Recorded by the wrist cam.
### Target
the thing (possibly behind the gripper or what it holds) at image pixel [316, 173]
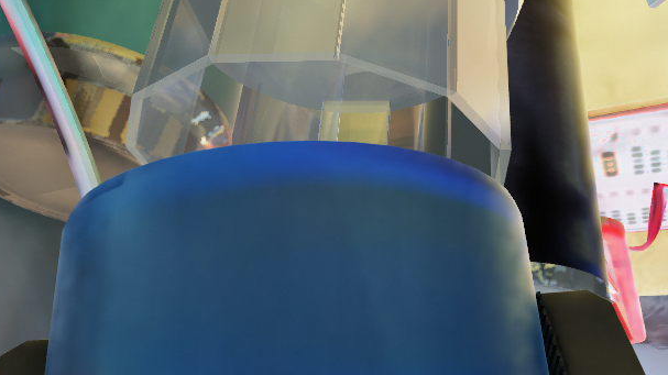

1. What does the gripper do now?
Tilt the held part's back end 9 degrees to the left, pivoting on its leading end. Move the held part 1.1 mm to the right and 3.2 mm toward the viewer. Then slide it straight on.

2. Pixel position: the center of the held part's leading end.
(299, 243)

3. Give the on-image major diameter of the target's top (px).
385 px

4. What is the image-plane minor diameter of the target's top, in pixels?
188 px

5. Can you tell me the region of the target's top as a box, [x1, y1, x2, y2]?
[125, 51, 509, 242]

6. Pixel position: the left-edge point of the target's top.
(127, 147)

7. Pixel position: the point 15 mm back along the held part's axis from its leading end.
(302, 348)

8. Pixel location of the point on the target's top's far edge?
(306, 240)

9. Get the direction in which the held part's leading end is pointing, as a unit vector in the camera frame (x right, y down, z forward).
[-0.06, -0.90, 0.43]

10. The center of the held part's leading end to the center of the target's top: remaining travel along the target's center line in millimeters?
10.3 mm

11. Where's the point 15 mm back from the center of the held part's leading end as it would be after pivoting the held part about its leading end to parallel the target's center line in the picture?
(285, 347)
